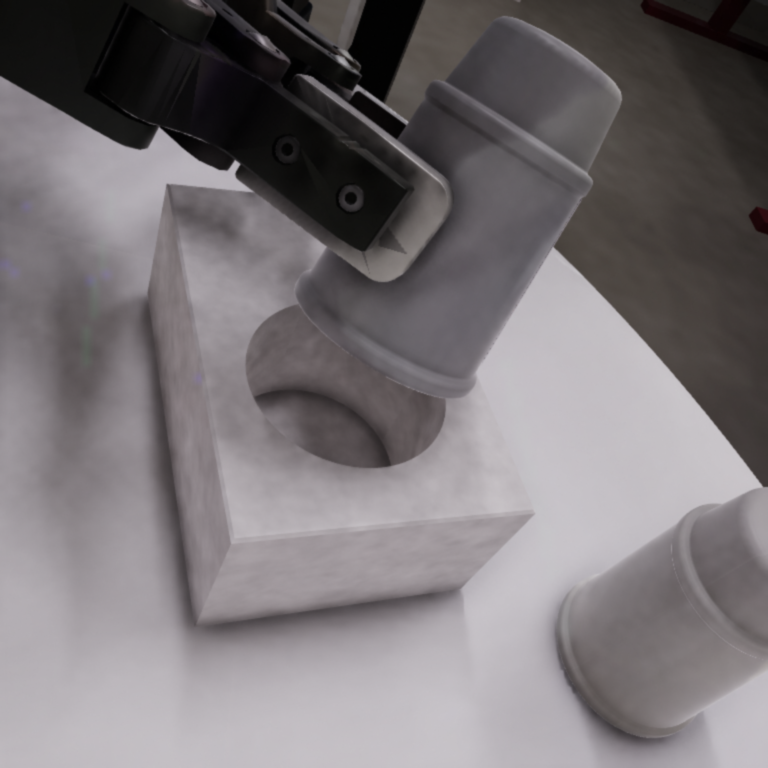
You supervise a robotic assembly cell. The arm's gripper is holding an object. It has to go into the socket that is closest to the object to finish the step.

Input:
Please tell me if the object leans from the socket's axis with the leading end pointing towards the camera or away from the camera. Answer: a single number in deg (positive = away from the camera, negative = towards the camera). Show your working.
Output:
If it were straight, the object would be seen about 47° from end-on
It's seen about 73° from end-on
Its rear end leans 73 - 47 = 26° away from the camera, so its leading end points towards the camera
So: -26
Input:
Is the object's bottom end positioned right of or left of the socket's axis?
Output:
Right
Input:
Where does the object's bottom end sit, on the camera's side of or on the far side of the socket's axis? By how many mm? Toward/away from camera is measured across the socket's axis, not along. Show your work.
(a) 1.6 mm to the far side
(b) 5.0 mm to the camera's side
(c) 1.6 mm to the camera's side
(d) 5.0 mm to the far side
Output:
Leading end at [382, 340], socket at [349, 378]
Gap along the axis ≈ 17.5 mm
Pushed straight in, it lands at [357, 388]
Its miss has a component of 5.0 px towards the camera
Scale that way ≈ 3.07 px/mm
Offset = 5.0 / 3.07 = 1.6 mm
So: c
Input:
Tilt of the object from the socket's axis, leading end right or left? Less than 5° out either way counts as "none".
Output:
none
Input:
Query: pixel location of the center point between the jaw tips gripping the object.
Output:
[444, 239]
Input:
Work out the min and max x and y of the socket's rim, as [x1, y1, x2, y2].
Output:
[246, 301, 445, 468]
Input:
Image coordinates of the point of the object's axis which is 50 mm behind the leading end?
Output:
[506, 134]
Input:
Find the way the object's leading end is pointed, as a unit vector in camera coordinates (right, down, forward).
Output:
[-0.49, 0.80, 0.34]
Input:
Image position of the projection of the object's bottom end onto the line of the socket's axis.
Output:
[373, 330]
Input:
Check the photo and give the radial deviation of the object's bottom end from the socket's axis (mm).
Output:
3.1 mm
